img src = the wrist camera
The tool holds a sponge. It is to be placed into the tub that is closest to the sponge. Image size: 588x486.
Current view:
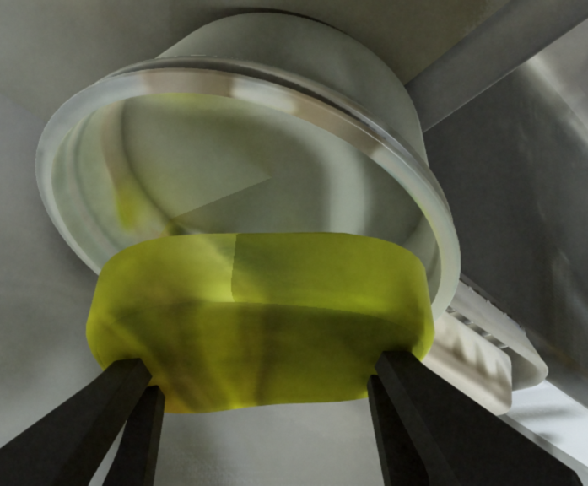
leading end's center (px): (263, 307)
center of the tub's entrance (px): (242, 255)
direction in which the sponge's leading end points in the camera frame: [-0.05, -0.83, 0.55]
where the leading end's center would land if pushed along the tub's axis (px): (276, 259)
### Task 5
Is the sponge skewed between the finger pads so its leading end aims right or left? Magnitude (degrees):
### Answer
0 degrees
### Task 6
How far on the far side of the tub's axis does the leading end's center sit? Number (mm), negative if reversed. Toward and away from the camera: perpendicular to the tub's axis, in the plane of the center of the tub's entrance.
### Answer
-3.3
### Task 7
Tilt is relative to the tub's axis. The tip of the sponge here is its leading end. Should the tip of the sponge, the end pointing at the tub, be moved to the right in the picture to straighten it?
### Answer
Yes
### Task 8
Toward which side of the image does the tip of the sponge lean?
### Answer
Left
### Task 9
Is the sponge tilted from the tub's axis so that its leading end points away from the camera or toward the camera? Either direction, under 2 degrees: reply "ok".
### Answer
ok
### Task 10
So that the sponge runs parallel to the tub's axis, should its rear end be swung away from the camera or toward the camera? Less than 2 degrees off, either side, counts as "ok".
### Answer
ok
